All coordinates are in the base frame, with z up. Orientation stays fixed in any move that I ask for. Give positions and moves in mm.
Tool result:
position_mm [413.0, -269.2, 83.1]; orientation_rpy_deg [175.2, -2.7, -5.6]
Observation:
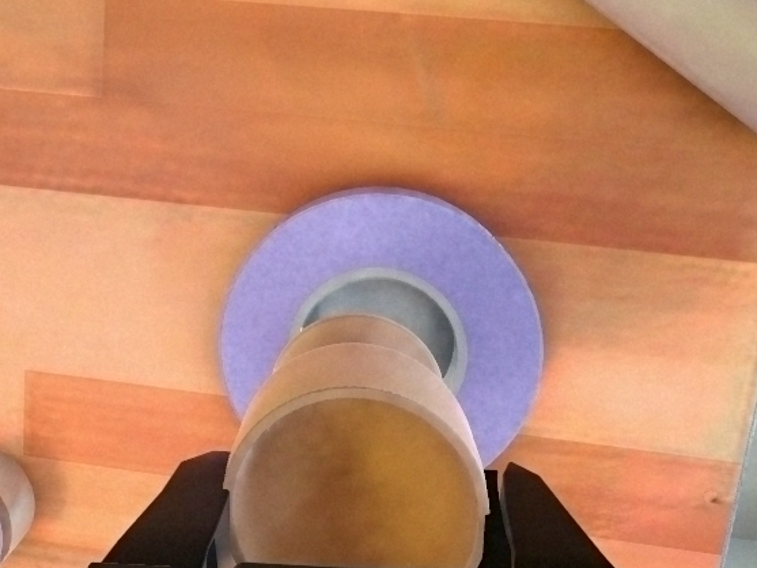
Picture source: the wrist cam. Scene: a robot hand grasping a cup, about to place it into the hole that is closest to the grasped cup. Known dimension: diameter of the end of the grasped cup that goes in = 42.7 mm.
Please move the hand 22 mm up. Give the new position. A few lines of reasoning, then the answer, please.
Now at [413.0, -269.2, 83.1]
Move by [0.0, 0.0, 22.0]
x: 413.0 + 0.0 = 413.0
y: -269.2 + 0.0 = -269.2
z: 83.1 + 22.0 = 105.1
So: [413.0, -269.2, 105.1]

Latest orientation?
[175.2, -2.7, -5.6]
